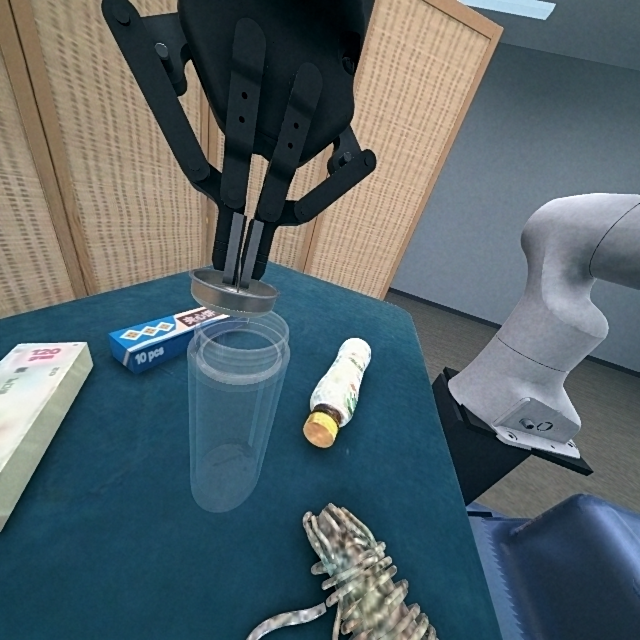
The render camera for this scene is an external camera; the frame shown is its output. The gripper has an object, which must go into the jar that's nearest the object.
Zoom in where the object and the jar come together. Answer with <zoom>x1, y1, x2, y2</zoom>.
<zoom>110, 160, 350, 400</zoom>
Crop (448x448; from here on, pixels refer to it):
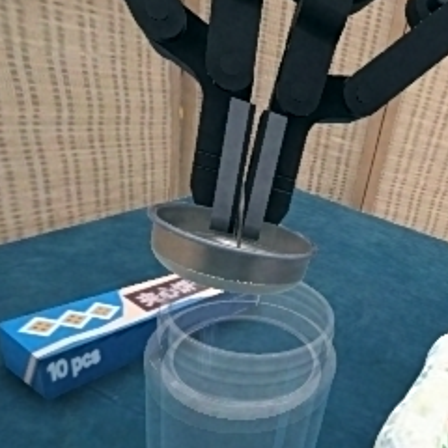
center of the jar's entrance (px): (253, 305)
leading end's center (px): (230, 271)
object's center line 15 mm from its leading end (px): (239, 228)
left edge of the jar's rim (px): (169, 297)
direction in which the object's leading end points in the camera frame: [-0.31, 0.91, 0.28]
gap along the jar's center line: 12.6 mm
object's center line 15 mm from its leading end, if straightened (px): (234, 229)
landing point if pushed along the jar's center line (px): (227, 303)
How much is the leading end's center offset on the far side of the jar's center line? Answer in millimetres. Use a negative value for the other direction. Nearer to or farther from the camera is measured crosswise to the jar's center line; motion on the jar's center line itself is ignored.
-0.1
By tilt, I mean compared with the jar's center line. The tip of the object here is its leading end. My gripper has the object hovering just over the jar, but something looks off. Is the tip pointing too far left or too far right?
Too far left.
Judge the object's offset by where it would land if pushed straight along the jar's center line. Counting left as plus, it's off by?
8.7 mm
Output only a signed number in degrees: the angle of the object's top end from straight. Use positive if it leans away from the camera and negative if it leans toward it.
9.5
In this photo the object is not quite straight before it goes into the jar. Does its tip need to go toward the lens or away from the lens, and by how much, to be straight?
Away from the lens, 9.5°
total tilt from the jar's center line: 11.2°
